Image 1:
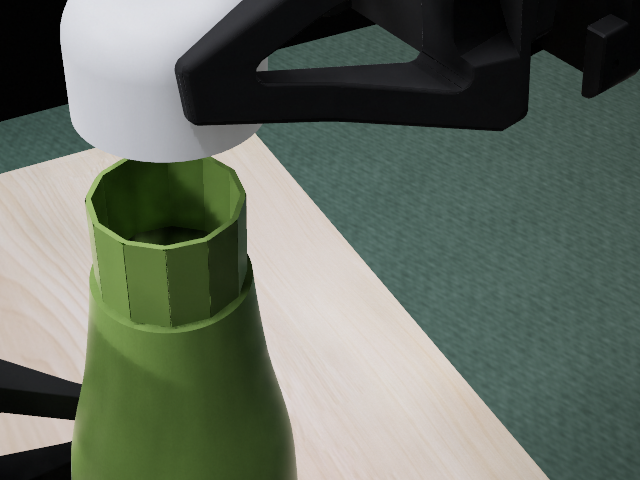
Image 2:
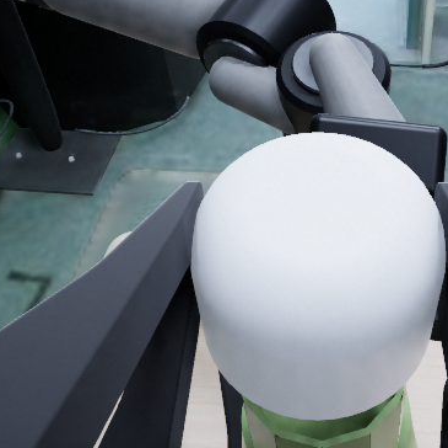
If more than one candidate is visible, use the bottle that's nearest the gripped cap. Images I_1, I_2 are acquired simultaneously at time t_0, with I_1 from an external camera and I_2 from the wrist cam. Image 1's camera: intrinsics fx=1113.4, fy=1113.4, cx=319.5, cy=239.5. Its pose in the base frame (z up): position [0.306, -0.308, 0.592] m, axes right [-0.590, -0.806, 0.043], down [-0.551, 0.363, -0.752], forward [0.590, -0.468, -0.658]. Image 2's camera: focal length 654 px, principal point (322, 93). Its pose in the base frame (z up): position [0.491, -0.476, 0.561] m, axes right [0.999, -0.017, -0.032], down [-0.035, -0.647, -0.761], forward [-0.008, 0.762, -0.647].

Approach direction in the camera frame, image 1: [-0.04, 0.75, 0.66]
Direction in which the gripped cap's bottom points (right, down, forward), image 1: [-0.02, 0.78, 0.62]
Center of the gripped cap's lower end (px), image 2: (317, 302)
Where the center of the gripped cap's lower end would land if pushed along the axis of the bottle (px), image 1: (174, 192)
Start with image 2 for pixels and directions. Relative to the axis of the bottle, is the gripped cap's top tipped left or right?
Right
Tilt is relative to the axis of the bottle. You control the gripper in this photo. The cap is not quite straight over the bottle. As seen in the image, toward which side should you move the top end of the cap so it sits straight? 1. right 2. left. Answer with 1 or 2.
2
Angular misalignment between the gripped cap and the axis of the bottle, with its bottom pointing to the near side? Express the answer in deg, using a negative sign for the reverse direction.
-1
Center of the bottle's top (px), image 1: (166, 195)
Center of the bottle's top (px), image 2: (322, 355)
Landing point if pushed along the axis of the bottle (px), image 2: (321, 365)
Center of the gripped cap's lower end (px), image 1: (170, 107)
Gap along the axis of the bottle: 24.2 mm
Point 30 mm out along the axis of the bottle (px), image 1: (159, 88)
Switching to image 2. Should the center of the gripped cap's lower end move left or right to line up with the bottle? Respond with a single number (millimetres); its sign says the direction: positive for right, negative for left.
0.2
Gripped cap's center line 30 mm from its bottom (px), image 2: (320, 200)
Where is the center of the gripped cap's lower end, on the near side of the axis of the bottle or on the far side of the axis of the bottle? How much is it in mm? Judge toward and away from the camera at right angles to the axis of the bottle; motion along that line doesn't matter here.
Near side, 2.3 mm
